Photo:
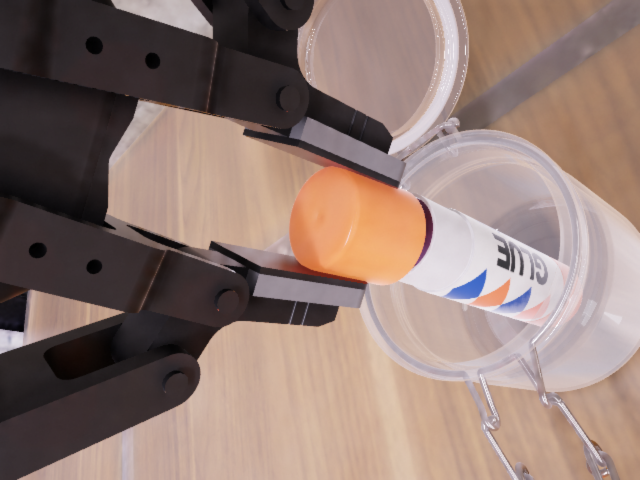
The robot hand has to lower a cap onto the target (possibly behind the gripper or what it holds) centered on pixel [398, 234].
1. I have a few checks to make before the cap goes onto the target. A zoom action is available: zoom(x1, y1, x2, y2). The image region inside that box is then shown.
zoom(310, 190, 480, 360)
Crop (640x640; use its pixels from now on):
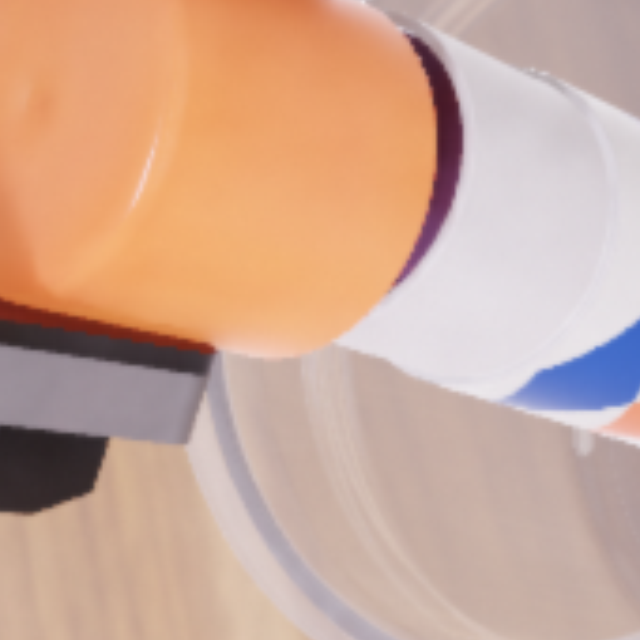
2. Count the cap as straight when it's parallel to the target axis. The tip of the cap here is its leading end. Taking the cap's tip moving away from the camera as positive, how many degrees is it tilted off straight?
-3.2°
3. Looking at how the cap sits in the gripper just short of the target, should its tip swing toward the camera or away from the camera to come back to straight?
Its tip should swing 3.2° away from the camera.
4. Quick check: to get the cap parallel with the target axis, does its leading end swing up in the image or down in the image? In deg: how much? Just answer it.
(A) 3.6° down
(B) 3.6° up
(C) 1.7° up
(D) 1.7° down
A
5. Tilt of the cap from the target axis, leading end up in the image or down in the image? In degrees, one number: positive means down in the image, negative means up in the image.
-3.6
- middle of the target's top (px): [331, 167]
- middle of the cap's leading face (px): [292, 175]
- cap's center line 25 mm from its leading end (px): [31, 100]
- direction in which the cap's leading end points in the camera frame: [0.76, 0.19, 0.62]
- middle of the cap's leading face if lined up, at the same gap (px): [298, 154]
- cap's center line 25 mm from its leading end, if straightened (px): [52, 82]
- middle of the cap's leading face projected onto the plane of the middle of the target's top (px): [325, 187]
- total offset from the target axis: 2 mm
